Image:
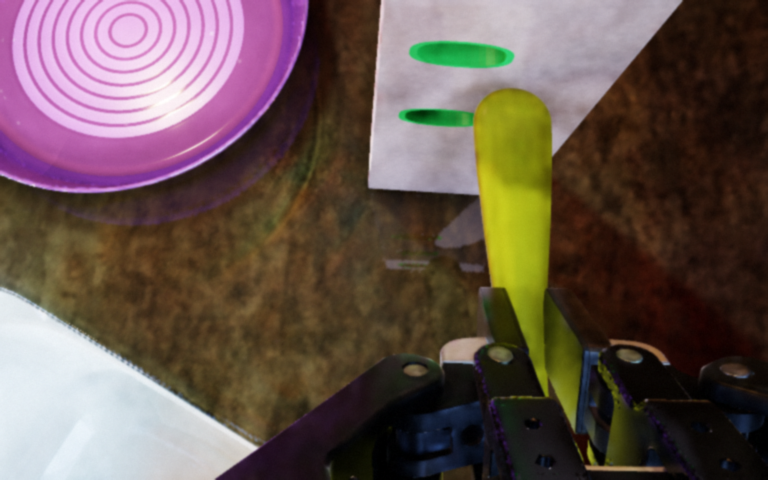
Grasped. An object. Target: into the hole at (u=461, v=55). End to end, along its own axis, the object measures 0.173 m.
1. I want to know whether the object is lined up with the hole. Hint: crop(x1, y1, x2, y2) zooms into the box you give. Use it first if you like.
crop(308, 0, 768, 460)
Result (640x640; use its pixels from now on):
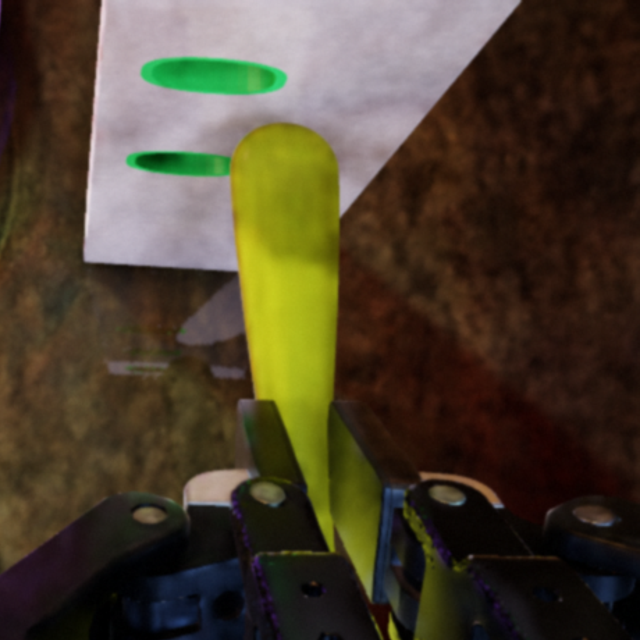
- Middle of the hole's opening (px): (213, 76)
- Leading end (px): (281, 123)
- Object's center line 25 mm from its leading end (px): (286, 237)
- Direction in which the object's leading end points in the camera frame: [-0.01, -0.99, 0.14]
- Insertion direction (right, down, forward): [0.05, -0.97, 0.25]
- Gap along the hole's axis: 4 mm
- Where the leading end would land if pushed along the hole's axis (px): (281, 106)
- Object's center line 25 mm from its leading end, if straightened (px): (282, 233)

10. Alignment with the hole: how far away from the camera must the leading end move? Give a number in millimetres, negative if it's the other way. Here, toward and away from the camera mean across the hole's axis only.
-13

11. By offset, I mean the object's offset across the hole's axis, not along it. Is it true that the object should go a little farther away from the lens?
No

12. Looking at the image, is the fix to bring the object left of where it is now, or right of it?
The fix is to bring it left.

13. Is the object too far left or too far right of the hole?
right

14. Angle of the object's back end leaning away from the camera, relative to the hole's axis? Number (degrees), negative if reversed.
7

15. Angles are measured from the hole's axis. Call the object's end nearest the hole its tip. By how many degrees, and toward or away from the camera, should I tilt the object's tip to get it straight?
7 degrees, away from the camera.

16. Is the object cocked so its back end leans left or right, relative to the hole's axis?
Right
